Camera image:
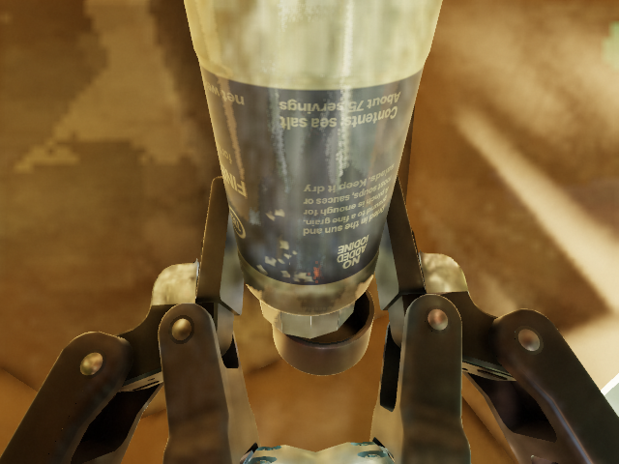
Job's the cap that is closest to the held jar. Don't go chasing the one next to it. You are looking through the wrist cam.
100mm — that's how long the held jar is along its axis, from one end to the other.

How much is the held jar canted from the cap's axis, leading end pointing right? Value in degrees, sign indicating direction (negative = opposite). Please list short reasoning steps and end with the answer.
Leading end at (307, 292)
50 mm back along its center line: (308, 187)
If it were straight, that would be at (307, 175)
The difference has a component of 1.3 px right
At about 3.47 px/mm, that's 1.3 / 3.47 = 0.4 mm
Its back end leans asin(0.4 / 50) = 0° that way
Answer: 0

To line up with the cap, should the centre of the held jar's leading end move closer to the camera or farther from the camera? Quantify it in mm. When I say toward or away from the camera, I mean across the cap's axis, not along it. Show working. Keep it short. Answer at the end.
Leading end at (307, 292), cap at (322, 301)
Gap along the axis ≈ 9.6 mm
Pushed straight in, it lands at (307, 309)
Its miss has a component of 7.6 px closer to the camera
Scale that way ≈ 1.87 px/mm
Offset = 7.6 / 1.87 = 4.1 mm
Answer: 4.1 mm farther

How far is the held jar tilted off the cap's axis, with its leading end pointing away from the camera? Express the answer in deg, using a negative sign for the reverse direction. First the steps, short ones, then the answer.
Leading end at (307, 292)
50 mm back along its center line: (308, 187)
If it were straight, that would be at (307, 175)
The difference has a component of 10.6 px closer to the camera
At about 1.55 px/mm, that's 10.6 / 1.55 = 6.8 mm
Its back end leans asin(6.8 / 50) = 8° that way, so its leading end points farther from the camera
Answer: 8

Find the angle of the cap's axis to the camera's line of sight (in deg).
41
